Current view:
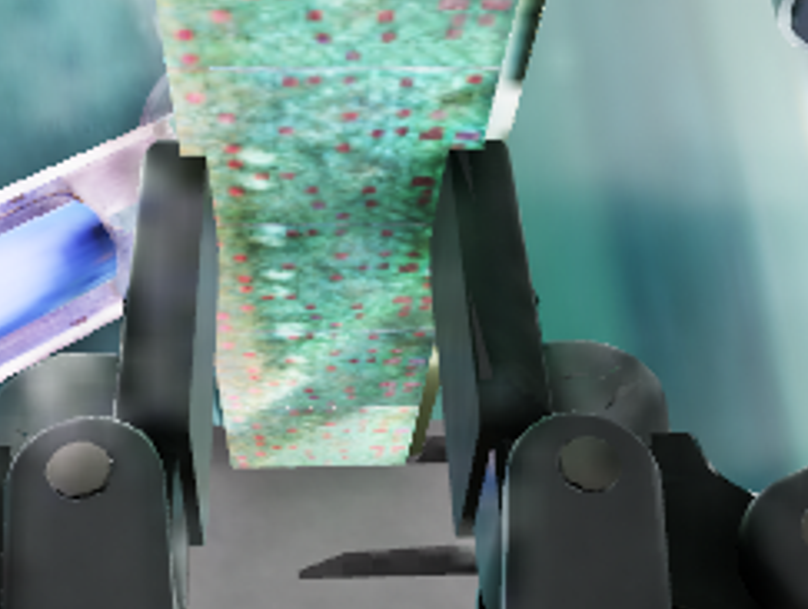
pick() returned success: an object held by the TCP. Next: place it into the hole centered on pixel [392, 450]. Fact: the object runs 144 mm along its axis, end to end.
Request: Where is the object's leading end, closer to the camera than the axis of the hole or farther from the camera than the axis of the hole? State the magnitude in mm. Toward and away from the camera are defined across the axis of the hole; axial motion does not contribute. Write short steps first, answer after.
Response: Leading end at (326, 455), hole at (392, 450)
Gap along the axis ≈ 0.5 mm
Pushed straight in, it lands at (326, 456)
Its miss has a component of 14.3 px closer to the camera
Scale that way ≈ 5.28 px/mm
Offset = 14.3 / 5.28 = 2.7 mm
=> Closer, 2.7 mm
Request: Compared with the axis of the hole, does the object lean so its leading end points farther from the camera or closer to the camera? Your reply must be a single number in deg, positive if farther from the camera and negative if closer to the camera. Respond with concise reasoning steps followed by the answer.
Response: If it were straight, the object would be seen about 20° from end-on
It's seen about 19° from end-on
Its tail end leans 20 - 19 = 1° closer to the camera, so its leading end points farther from the camera
=> 1
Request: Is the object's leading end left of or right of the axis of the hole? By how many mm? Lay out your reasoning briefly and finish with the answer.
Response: Leading end at (326, 455), hole at (392, 450)
Gap along the axis ≈ 0.5 mm
Pushed straight in, it lands at (326, 456)
Its miss has a component of 64.8 px left
Scale that way ≈ 5.59 px/mm
Offset = 64.8 / 5.59 = 11.6 mm
=> Left, 11.6 mm
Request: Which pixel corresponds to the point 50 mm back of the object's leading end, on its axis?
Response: (333, 338)
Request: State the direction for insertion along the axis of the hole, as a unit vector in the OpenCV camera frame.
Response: [-0.04, 0.45, 0.89]
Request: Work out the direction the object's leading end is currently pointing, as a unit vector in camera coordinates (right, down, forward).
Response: [-0.04, 0.43, 0.90]
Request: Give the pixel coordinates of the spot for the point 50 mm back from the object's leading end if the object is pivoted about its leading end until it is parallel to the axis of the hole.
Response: (334, 332)
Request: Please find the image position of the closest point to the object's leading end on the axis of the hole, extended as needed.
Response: (393, 449)
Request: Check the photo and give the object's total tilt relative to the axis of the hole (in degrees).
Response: 1°
